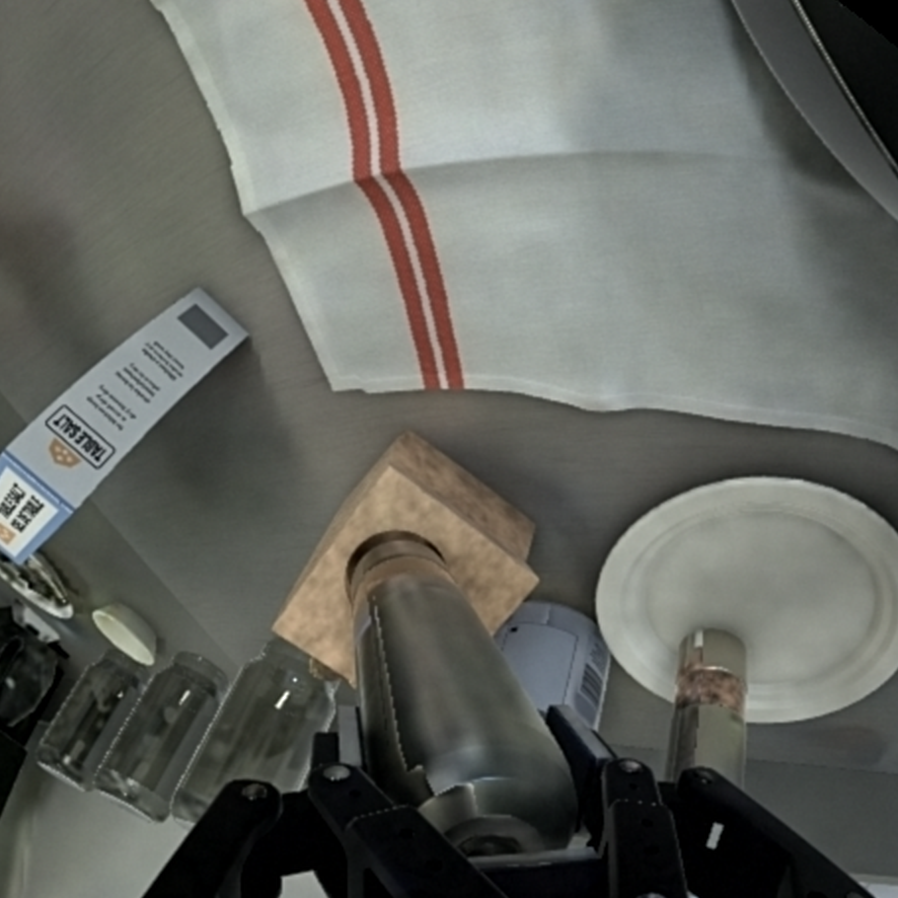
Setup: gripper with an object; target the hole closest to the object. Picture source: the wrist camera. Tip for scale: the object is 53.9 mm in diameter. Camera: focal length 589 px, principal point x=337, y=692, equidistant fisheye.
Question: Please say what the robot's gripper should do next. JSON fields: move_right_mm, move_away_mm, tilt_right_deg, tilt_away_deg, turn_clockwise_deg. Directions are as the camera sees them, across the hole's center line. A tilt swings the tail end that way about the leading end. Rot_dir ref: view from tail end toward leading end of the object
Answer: {"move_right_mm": -1.9, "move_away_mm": -3.4, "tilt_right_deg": -4, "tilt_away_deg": 2, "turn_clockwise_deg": 0}
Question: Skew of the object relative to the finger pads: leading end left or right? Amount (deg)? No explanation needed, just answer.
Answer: right, 1°
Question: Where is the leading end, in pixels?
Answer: x=400, y=588
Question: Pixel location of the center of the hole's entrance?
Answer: x=396, y=581
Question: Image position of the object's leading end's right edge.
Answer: x=449, y=584
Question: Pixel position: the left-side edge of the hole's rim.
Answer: x=344, y=584
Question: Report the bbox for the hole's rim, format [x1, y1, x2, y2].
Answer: [344, 530, 449, 629]
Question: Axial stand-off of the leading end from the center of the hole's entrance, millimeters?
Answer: Hard to tell from this far: roughly 0 to 27 mm. A closer look would settle it.
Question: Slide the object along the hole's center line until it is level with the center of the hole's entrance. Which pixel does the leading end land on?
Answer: x=400, y=586
